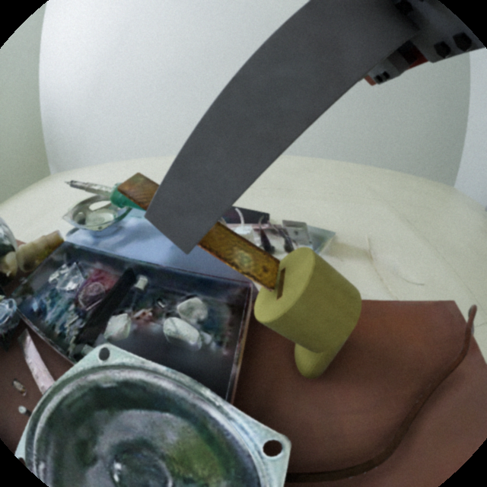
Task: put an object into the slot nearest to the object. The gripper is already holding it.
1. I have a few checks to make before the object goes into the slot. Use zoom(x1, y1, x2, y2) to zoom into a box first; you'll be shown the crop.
zoom(210, 220, 320, 330)
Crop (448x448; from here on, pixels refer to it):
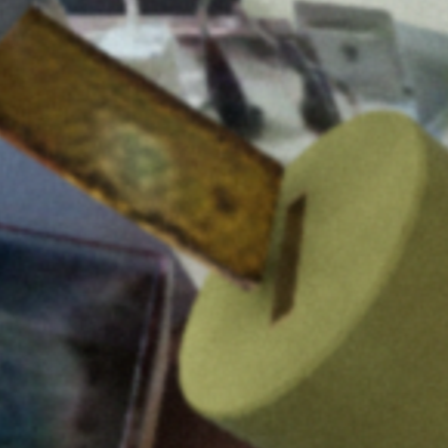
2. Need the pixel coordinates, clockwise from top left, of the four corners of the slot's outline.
(287, 207), (307, 190), (292, 310), (269, 327)
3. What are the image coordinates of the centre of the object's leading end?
(274, 232)
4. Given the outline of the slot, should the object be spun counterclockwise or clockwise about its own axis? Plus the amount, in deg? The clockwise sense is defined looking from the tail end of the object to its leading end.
Counterclockwise, 10 degrees
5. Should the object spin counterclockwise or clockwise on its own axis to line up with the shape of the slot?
Counterclockwise
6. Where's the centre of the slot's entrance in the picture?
(289, 254)
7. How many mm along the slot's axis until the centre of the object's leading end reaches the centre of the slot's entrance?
1 mm
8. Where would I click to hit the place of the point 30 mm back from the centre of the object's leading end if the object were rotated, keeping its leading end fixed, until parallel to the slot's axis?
(21, 47)
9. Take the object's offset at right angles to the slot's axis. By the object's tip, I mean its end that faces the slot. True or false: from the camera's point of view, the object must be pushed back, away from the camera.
False
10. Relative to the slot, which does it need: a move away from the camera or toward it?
toward
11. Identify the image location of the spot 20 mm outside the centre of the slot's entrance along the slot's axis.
(117, 130)
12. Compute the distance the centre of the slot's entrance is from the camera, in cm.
8.2 cm
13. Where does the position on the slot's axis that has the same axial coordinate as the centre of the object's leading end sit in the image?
(282, 249)
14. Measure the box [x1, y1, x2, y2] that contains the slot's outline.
[269, 190, 307, 327]
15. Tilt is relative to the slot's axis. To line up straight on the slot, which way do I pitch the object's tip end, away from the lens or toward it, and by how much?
Away from the lens, 5°
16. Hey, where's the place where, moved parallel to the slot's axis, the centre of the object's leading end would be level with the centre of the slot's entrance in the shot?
(281, 237)
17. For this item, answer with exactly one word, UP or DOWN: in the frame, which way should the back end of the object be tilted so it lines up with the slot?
UP
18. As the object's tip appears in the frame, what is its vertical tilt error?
Tip tilted up
